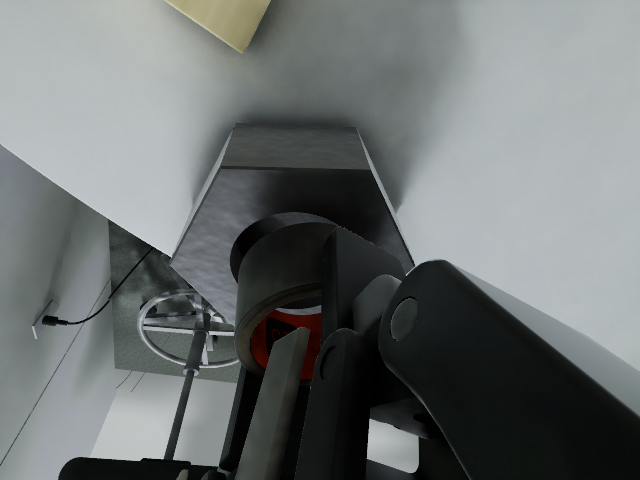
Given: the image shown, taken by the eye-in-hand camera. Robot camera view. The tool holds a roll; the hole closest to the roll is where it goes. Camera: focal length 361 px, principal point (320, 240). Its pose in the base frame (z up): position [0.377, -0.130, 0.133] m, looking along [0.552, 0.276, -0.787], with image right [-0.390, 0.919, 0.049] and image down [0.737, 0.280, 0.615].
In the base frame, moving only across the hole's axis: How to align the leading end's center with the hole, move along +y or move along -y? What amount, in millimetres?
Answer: 3 mm -y
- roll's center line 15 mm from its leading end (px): (313, 312)
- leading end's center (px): (308, 277)
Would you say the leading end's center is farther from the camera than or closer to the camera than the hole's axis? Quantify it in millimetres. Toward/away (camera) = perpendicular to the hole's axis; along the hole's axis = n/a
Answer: 4 mm closer
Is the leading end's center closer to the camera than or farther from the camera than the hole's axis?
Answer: closer
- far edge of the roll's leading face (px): (308, 322)
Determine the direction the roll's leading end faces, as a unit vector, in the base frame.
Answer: [0.03, -0.07, -1.00]
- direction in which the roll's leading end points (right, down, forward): [-0.13, -0.61, 0.78]
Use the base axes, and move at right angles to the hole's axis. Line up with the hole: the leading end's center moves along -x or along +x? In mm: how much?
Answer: 5 mm +x
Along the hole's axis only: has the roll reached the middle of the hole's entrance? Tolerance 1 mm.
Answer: no
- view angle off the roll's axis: 44°
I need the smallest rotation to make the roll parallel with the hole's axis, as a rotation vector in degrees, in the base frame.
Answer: [4, 2, 0]
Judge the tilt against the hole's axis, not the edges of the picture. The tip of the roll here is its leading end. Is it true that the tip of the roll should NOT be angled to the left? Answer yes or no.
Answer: yes
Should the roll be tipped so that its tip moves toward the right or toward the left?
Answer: Its tip should move toward the right.
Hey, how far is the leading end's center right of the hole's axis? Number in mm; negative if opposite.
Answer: 5
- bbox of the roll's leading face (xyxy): [238, 221, 375, 322]
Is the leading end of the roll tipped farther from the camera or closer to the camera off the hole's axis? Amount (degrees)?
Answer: 0°
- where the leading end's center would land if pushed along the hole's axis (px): (307, 258)
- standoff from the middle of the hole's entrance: 10 mm
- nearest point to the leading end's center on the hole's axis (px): (294, 285)
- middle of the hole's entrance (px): (295, 266)
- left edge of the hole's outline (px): (229, 267)
